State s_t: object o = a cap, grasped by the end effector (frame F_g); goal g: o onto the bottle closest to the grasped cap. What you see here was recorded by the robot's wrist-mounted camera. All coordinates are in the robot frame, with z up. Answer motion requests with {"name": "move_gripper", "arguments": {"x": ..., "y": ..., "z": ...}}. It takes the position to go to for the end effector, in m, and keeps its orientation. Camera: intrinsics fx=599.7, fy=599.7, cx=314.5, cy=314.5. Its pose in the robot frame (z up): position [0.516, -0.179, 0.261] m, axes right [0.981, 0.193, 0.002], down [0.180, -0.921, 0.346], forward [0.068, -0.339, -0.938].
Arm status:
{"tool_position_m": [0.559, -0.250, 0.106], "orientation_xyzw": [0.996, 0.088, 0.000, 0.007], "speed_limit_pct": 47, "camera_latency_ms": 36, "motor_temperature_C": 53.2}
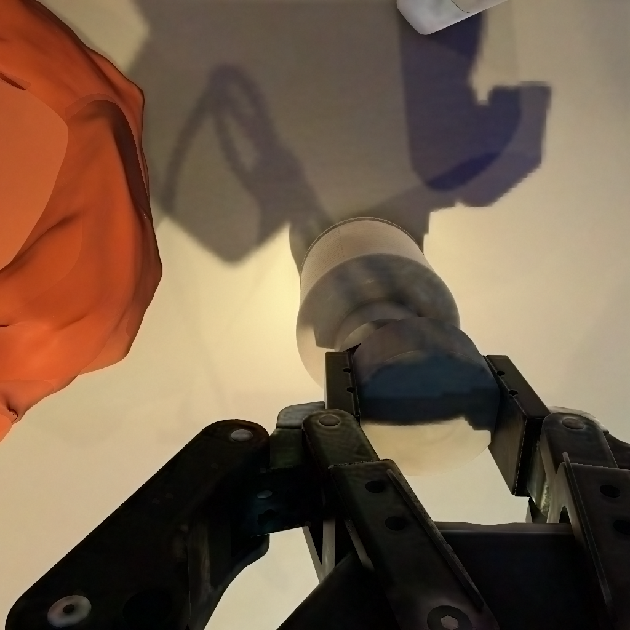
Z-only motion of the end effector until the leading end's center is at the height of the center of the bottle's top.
{"name": "move_gripper", "arguments": {"x": 0.559, "y": -0.250, "z": 0.093}}
